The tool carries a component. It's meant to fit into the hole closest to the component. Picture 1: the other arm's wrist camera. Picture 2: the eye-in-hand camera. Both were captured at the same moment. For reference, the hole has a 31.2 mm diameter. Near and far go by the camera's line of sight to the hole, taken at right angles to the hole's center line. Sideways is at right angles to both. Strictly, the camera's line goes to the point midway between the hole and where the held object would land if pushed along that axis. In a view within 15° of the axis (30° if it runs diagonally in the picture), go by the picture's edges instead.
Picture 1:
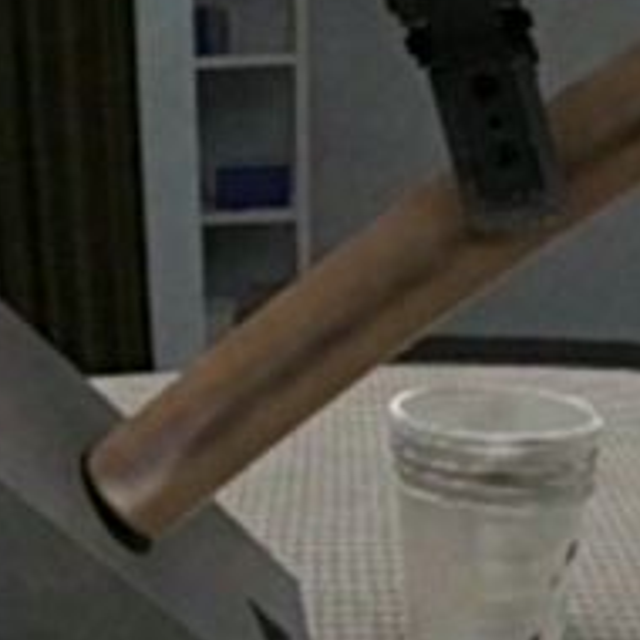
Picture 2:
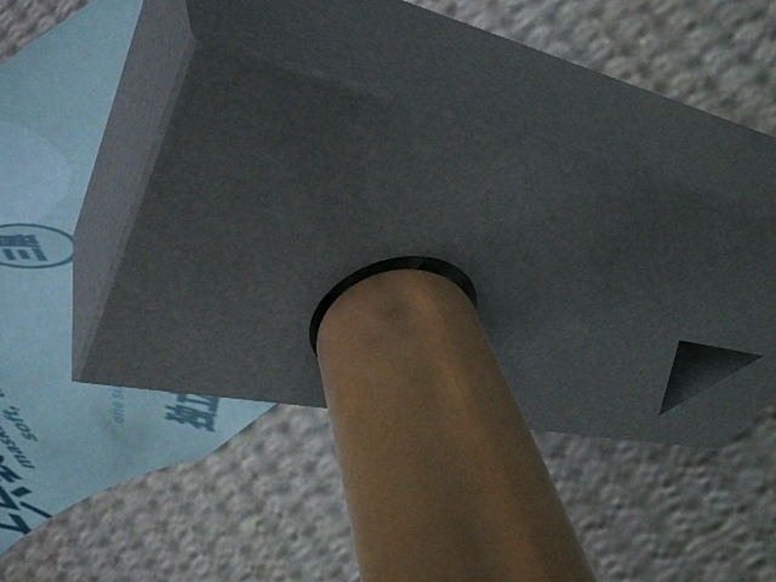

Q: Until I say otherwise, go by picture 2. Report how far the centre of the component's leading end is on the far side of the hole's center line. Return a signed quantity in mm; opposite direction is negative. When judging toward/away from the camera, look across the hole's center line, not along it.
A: -0.1

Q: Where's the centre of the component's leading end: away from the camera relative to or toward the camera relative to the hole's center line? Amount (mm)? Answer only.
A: 0.1 mm toward

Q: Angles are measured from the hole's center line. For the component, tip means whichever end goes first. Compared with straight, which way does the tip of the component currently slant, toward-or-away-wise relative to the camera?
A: Away from the camera

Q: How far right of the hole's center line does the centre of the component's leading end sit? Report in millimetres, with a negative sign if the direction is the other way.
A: -0.4

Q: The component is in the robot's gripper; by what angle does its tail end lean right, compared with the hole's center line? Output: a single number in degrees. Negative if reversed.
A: -1

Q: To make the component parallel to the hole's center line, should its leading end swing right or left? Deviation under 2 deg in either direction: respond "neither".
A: neither

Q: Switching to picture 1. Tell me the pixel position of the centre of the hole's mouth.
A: (117, 501)

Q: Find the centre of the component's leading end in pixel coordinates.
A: (125, 496)

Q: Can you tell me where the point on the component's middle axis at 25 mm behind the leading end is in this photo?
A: (199, 434)

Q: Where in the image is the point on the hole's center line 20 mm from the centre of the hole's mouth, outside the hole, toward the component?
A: (183, 464)

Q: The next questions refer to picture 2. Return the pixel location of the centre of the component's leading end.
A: (396, 333)

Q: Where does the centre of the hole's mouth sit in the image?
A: (394, 321)

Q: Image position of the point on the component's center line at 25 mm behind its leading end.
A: (427, 430)

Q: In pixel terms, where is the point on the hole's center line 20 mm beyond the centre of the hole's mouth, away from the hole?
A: (425, 407)

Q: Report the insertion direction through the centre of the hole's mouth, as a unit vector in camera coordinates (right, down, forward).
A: [-0.25, -0.68, 0.69]

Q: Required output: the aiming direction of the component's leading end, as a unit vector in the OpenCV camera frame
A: [-0.18, -0.56, 0.81]

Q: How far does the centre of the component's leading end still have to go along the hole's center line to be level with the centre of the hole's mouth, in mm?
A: 2.9 mm

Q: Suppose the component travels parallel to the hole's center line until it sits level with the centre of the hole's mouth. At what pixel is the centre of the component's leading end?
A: (392, 321)

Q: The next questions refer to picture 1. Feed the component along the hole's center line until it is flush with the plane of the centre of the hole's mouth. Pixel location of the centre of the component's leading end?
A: (116, 501)
